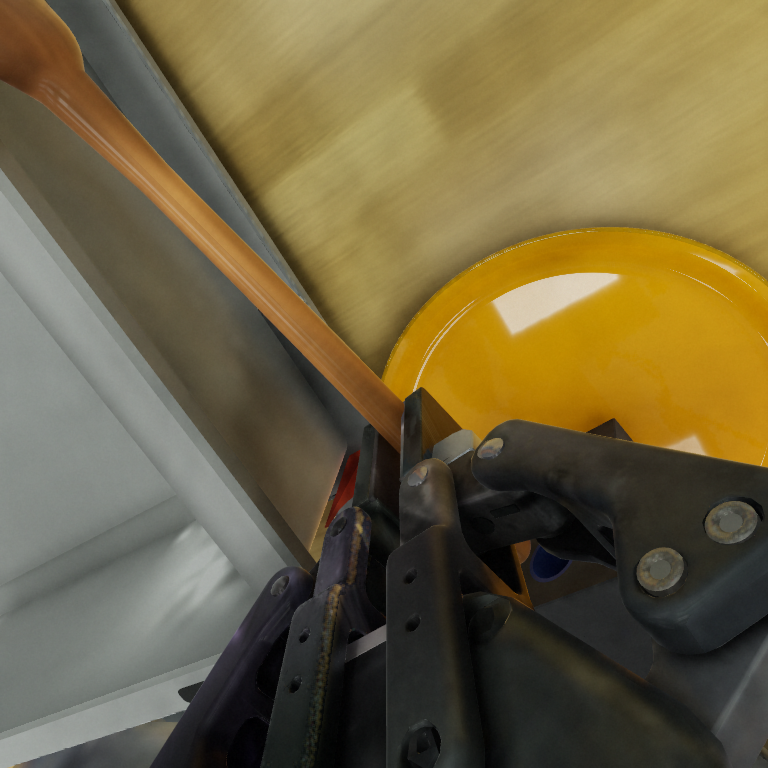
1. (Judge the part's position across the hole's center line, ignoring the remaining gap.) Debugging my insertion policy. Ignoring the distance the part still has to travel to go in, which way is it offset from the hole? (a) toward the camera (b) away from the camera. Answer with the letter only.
a
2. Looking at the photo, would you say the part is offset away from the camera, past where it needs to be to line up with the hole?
No
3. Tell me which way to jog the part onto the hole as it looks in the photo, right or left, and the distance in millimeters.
Right, 6.7 millimeters
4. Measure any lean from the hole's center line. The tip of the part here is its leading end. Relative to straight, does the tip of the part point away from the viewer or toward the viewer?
away
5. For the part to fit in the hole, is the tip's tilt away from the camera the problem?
Yes
